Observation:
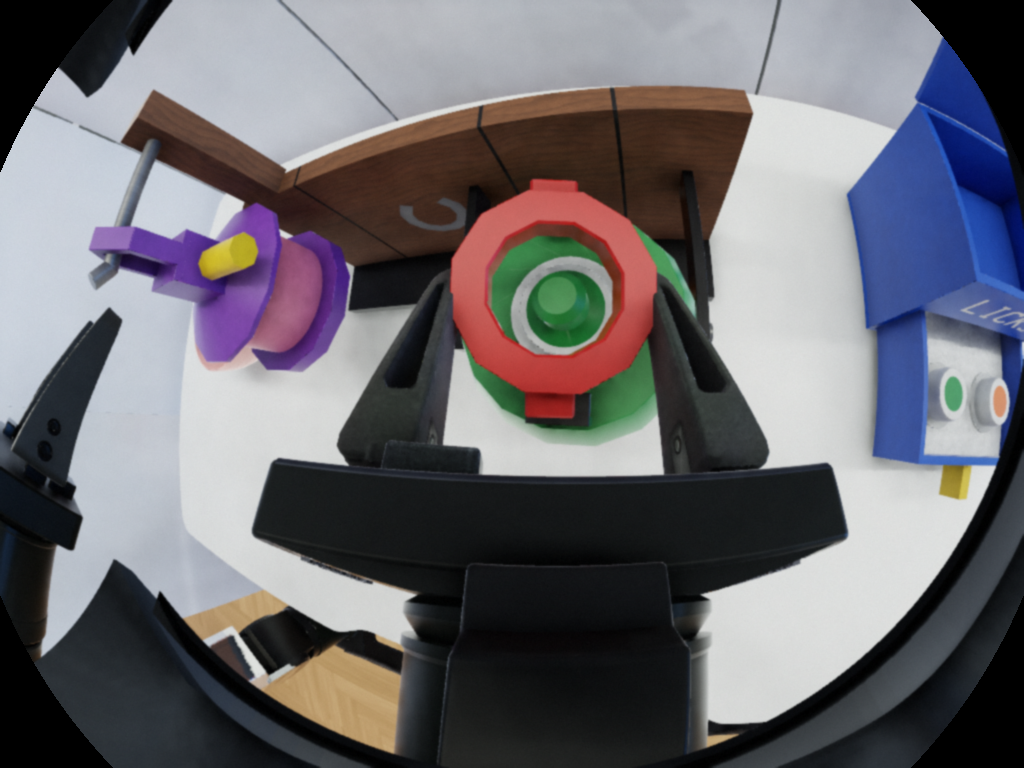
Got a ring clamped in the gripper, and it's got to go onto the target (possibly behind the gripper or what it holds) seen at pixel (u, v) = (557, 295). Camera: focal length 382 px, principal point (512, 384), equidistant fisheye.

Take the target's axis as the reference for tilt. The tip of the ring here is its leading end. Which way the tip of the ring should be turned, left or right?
It should be turned to the right.
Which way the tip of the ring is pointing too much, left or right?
It points too much to the left.
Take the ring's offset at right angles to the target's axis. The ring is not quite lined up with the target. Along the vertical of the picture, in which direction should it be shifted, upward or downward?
Upward
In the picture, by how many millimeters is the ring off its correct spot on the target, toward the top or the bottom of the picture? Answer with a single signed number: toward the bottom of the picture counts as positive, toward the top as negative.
+3.1 mm
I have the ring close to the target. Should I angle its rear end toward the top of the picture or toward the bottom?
Top
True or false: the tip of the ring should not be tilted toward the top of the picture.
True
